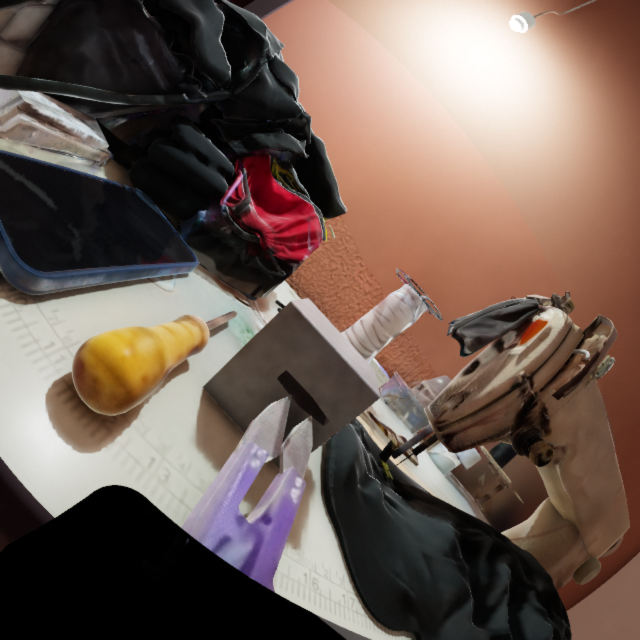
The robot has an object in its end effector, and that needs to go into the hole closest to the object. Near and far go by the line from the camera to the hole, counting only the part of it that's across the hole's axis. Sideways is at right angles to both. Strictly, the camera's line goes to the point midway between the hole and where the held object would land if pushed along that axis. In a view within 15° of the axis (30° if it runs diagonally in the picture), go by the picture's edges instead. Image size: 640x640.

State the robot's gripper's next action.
Swing the object's rear end 14 deg to the near side, pivoting on its leading end. Then push it straight in.
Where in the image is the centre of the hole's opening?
[303, 399]
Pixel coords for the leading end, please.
[300, 405]
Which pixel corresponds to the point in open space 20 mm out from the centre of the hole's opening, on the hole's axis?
[295, 416]
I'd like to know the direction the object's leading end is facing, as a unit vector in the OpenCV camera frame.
[0.21, -0.30, 0.93]
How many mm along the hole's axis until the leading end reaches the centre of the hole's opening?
9.0 mm
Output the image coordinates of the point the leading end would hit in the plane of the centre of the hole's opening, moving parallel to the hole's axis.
[304, 399]
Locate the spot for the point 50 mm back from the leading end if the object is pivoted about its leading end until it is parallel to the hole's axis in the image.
[270, 464]
